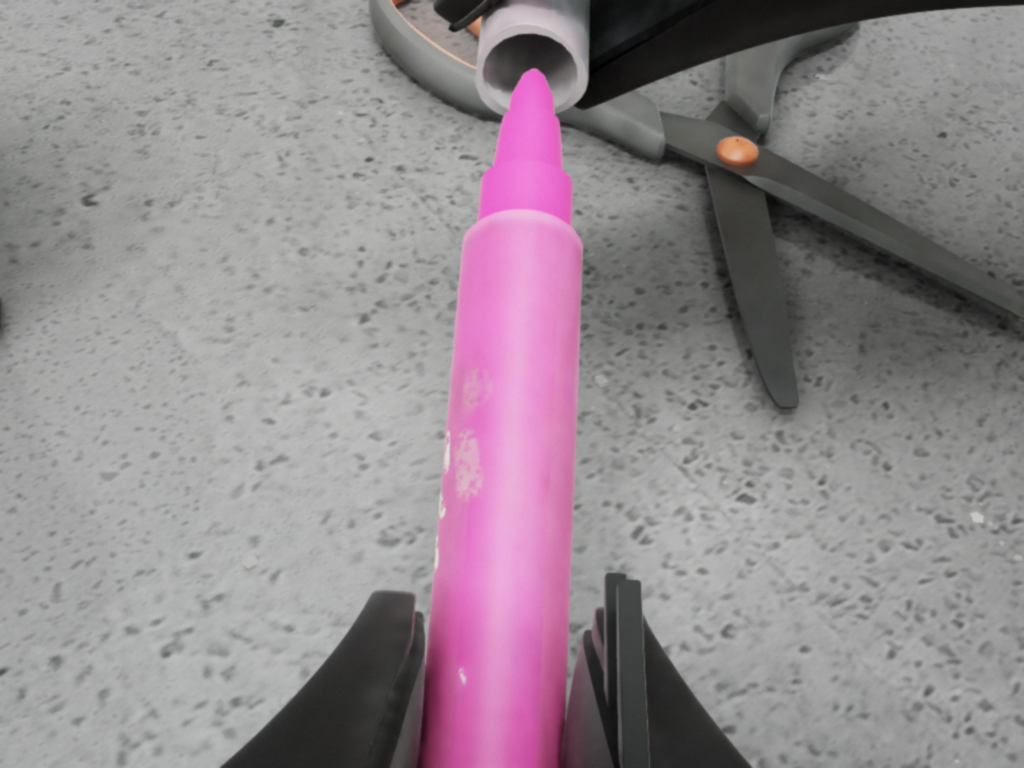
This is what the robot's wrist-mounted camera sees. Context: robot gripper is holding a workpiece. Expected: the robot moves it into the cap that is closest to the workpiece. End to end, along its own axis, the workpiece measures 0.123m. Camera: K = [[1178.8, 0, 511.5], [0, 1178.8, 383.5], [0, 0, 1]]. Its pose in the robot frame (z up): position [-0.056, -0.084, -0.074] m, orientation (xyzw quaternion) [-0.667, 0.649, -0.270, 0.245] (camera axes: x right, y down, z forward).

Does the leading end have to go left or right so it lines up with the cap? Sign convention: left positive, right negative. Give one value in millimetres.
0.5
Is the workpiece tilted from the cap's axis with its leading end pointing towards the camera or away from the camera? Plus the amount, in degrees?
Towards, 19 deg
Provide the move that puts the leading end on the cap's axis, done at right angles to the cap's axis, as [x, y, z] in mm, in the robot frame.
[0.1, 0.5, -0.9]
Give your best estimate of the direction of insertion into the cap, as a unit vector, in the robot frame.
[1.00, -0.04, 0.04]
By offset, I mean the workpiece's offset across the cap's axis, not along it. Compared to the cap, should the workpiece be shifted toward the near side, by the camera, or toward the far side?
Toward the far side, 0.9 mm.
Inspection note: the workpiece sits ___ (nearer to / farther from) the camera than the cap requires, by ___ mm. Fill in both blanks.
Nearer to, 0.9 mm
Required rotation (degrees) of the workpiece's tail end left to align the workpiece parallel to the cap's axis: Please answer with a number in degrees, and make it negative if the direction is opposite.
0
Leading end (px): (534, 71)
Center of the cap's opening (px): (530, 74)
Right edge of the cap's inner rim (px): (577, 77)
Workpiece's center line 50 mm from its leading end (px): (511, 431)
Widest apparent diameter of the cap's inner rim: 94 px
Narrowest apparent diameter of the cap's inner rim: 81 px
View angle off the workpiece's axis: 54 deg
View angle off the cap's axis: 35 deg
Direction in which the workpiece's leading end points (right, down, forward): [0.06, -0.93, 0.37]
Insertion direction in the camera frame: [0.05, -0.76, 0.65]
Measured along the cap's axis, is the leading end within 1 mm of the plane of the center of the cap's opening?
Yes
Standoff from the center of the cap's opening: 0.5 mm
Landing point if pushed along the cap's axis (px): (534, 69)
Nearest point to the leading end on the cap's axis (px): (529, 77)
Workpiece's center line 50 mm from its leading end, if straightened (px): (517, 354)
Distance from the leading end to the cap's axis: 1.1 mm
